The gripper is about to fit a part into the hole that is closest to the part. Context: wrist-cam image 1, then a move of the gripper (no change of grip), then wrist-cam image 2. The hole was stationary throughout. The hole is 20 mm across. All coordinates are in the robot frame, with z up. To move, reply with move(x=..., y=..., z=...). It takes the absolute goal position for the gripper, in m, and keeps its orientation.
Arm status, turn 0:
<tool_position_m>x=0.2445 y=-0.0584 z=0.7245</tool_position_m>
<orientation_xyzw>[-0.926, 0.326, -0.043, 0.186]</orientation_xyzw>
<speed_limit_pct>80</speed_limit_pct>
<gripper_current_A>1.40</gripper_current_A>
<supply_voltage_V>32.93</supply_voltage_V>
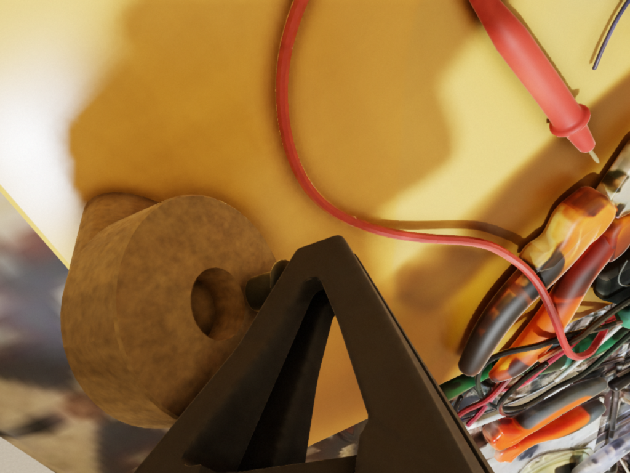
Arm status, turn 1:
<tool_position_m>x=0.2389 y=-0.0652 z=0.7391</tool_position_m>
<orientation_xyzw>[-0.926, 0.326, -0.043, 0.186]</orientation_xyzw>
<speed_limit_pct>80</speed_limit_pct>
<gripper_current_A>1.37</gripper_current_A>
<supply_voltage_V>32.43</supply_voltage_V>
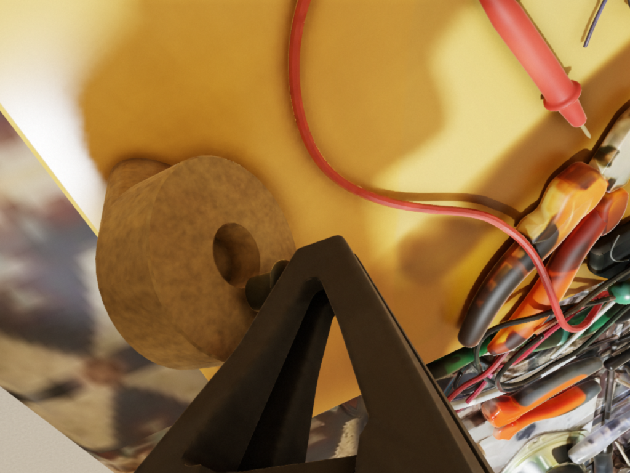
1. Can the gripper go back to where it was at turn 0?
move(x=0.2445, y=-0.0584, z=0.7245)
